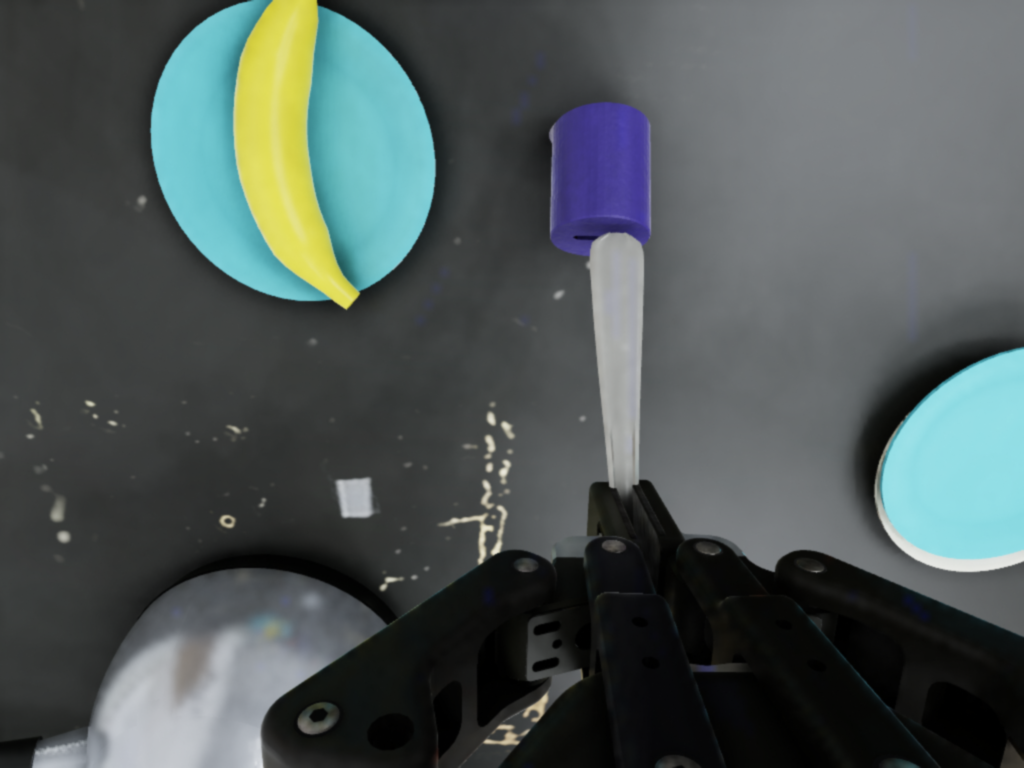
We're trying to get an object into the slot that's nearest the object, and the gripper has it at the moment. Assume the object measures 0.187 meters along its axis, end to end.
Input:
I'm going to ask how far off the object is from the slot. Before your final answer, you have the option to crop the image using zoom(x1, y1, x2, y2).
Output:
zoom(480, 160, 750, 430)
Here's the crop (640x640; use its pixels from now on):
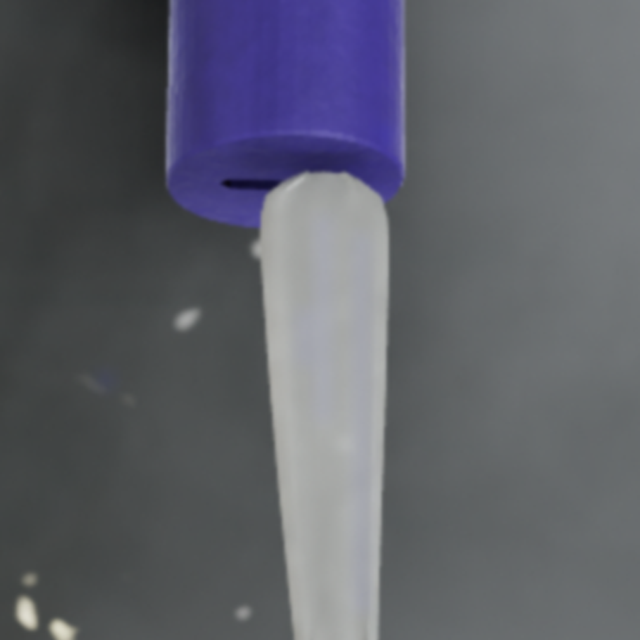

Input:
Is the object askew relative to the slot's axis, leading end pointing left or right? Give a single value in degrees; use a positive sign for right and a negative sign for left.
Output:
-2

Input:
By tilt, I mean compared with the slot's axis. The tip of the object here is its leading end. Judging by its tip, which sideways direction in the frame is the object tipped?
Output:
Left

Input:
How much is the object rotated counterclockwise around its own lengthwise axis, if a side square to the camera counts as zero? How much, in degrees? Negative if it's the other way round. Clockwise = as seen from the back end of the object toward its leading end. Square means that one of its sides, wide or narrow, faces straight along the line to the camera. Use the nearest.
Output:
-11

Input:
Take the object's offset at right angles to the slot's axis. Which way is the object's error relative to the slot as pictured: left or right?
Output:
Right

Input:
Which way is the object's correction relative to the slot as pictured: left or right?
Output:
Left

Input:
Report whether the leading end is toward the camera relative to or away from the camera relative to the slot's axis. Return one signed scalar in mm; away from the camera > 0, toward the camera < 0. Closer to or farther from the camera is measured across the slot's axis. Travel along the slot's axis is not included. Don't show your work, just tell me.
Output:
-10.0

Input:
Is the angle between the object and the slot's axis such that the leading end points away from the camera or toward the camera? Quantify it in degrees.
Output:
away, 1 deg

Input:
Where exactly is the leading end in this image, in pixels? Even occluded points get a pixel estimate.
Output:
[323, 174]

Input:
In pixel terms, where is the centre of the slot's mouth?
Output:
[283, 185]

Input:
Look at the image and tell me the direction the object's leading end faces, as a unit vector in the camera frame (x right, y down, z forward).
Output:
[0.01, -0.98, 0.19]

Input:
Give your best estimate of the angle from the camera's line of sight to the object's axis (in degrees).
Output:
65 deg

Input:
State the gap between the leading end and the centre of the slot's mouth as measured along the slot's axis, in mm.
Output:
2.9 mm

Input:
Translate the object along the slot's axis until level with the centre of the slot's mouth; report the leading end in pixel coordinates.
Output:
[323, 152]
